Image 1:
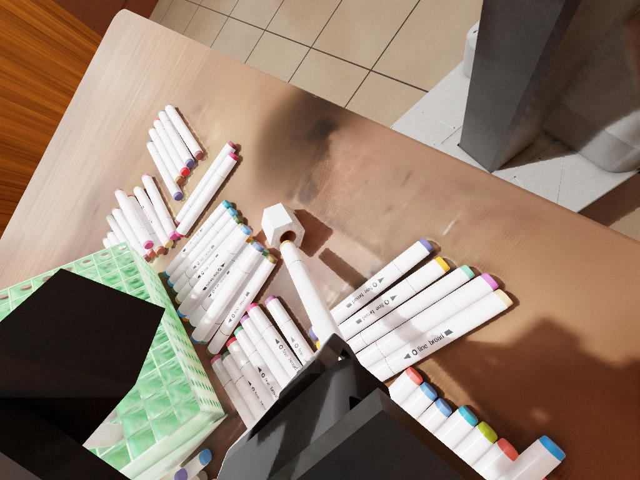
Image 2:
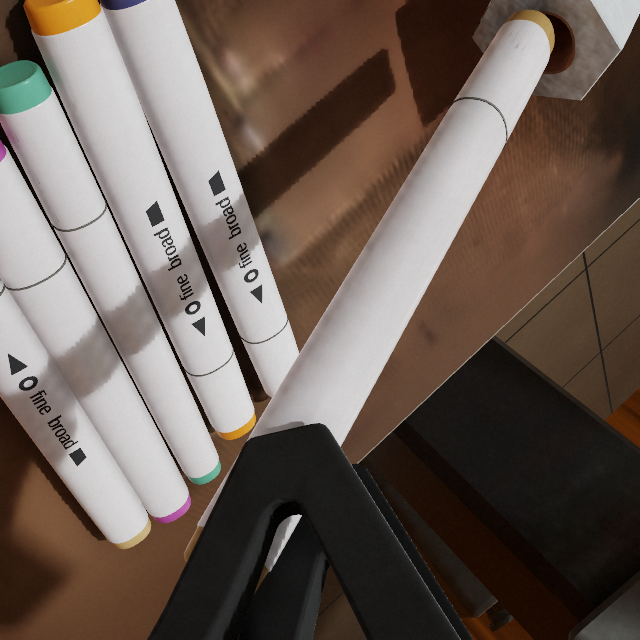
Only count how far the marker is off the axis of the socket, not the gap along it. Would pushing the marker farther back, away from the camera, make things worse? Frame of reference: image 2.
No

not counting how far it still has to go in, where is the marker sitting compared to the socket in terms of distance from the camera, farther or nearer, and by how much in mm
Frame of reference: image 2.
nearer, 5.2 mm

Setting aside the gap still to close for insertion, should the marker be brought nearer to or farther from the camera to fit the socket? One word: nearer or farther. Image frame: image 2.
farther

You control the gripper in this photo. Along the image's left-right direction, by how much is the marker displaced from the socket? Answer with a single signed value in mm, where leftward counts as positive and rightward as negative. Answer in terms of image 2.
+3.9 mm
